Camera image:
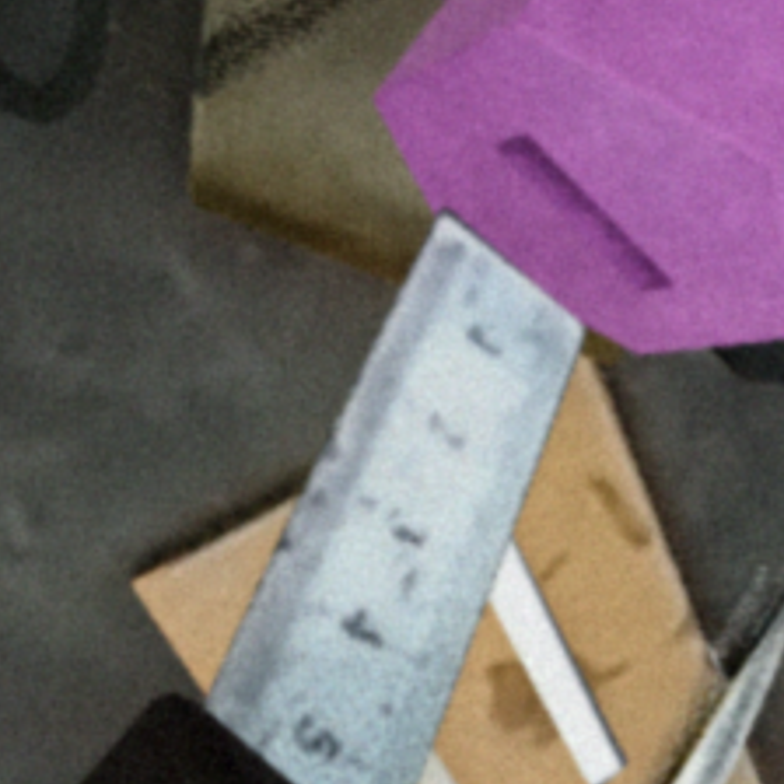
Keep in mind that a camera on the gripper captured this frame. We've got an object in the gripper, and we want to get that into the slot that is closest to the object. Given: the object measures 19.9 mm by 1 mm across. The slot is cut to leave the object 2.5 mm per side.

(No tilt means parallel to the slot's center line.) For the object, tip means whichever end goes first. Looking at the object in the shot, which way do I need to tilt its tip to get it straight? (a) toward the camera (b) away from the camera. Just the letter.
a
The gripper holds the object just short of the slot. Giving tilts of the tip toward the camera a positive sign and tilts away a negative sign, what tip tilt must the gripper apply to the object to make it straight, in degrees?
+11°
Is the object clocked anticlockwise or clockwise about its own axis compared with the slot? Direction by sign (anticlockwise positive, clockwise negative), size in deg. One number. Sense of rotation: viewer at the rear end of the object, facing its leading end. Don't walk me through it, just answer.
6
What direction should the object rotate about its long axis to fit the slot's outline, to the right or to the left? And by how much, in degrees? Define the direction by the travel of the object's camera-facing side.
Right, 6 degrees
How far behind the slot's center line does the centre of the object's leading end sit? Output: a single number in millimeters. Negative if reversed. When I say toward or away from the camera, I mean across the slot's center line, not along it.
-3.3
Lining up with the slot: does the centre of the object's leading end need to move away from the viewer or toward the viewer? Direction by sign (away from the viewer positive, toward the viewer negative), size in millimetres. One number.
3.3
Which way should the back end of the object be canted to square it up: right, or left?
It should be canted left.
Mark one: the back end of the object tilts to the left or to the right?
right
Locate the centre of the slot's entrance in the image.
(586, 217)
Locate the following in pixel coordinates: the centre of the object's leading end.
(518, 265)
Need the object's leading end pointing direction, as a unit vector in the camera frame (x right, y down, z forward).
[0.29, -0.74, 0.60]
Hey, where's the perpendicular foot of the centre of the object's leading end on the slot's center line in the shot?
(540, 296)
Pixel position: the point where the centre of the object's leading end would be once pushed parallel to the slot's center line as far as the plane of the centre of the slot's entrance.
(566, 186)
